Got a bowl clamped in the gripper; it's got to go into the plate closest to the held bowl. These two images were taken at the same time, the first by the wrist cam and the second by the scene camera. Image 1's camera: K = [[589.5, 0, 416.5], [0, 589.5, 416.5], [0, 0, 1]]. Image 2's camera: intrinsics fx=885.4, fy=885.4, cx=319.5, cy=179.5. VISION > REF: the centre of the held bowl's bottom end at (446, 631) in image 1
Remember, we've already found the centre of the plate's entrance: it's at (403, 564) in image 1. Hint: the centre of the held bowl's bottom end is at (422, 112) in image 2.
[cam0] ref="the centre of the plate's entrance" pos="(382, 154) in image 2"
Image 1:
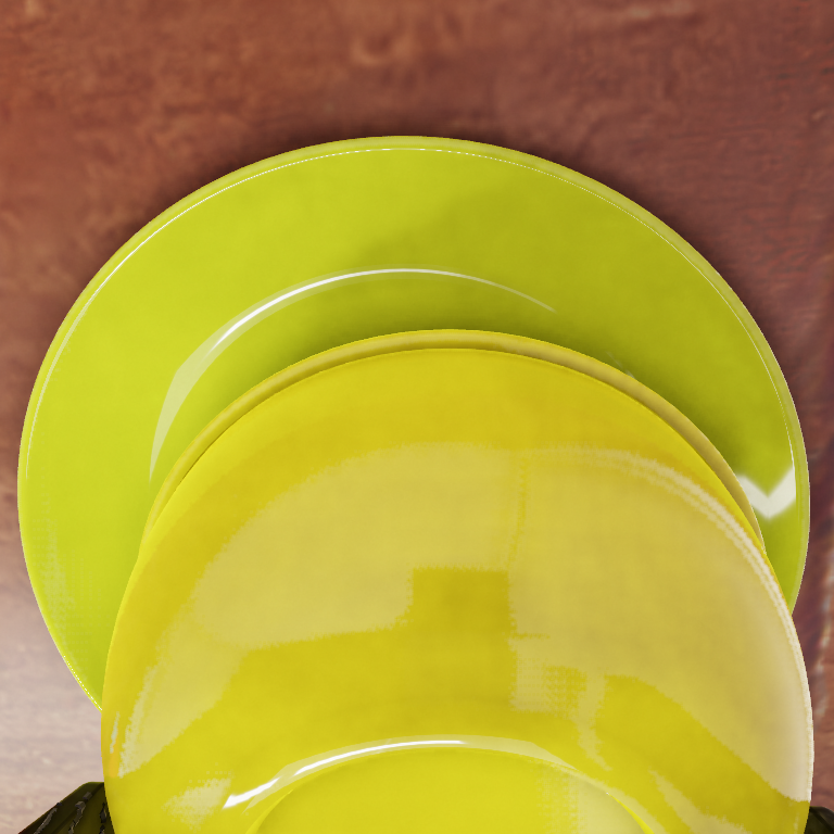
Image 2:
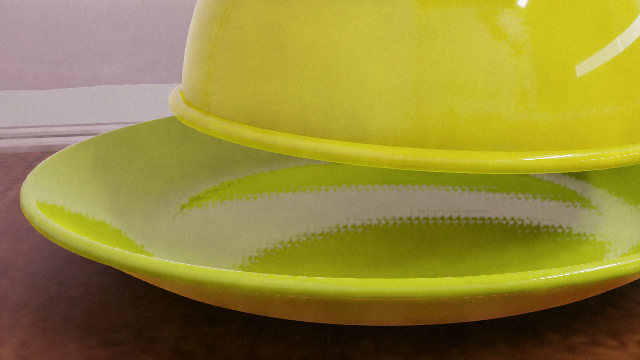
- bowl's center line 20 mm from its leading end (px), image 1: (447, 717)
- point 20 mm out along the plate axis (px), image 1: (395, 626)
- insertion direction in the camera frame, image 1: [0.04, -0.27, 0.96]
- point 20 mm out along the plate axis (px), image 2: (382, 65)
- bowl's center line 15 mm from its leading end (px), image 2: (427, 47)
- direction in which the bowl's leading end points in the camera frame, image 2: [-0.04, 0.97, 0.26]
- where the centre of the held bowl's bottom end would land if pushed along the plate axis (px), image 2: (422, 144)
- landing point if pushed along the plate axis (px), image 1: (445, 607)

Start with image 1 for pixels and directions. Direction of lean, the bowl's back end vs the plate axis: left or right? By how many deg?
1° right

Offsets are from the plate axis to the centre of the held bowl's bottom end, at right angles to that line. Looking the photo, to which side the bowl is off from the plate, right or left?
Right

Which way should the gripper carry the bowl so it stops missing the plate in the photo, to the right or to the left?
It should carry it to the left.

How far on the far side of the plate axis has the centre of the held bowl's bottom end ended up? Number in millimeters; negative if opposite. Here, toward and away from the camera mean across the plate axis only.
9.2

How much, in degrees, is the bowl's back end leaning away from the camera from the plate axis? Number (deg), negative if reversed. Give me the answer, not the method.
4

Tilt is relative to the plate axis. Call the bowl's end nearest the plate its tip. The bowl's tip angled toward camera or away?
toward

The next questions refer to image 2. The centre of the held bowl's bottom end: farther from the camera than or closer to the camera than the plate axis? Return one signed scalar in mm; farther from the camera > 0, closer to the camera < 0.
9.2

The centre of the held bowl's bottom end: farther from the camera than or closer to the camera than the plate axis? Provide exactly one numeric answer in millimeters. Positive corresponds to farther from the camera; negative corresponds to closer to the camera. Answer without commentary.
9.2

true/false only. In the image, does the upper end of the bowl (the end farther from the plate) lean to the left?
false

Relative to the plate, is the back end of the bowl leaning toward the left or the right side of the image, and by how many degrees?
Toward the right side, 4 degrees
